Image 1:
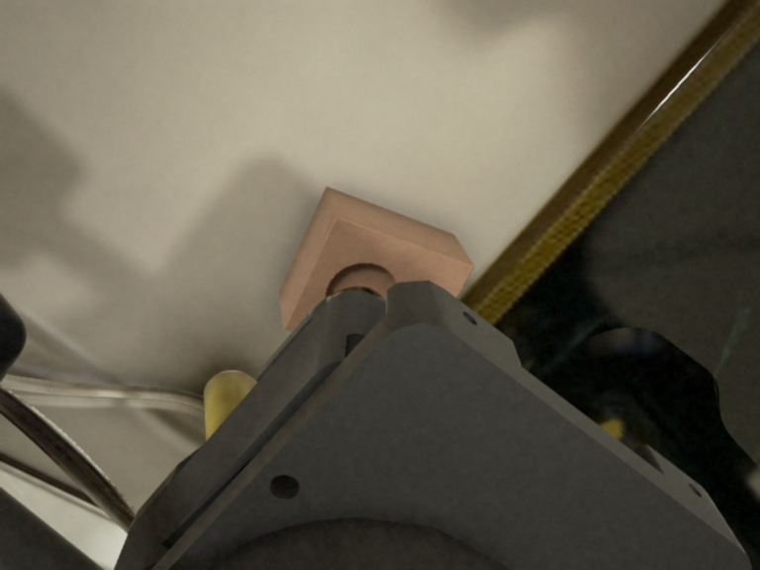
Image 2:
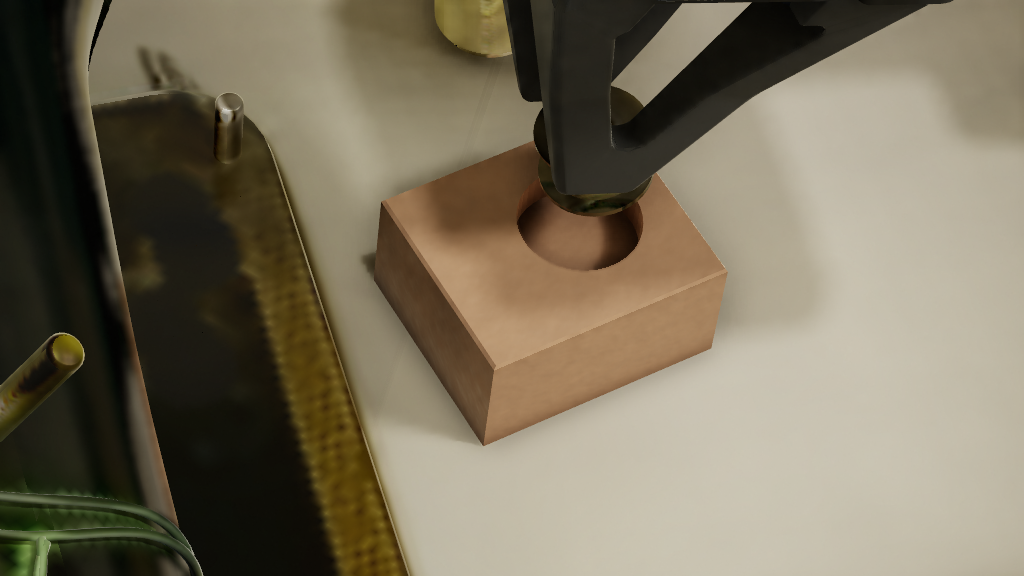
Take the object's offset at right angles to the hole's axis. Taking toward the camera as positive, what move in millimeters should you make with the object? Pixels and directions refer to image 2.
4.2 mm
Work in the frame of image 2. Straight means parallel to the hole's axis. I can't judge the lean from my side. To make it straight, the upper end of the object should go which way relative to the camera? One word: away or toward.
away
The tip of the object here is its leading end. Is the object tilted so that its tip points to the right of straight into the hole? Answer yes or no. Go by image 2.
yes
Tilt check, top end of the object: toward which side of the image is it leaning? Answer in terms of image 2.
Left
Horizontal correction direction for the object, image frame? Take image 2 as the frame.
left
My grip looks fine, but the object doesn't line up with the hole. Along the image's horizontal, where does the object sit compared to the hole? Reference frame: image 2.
To the right of it.
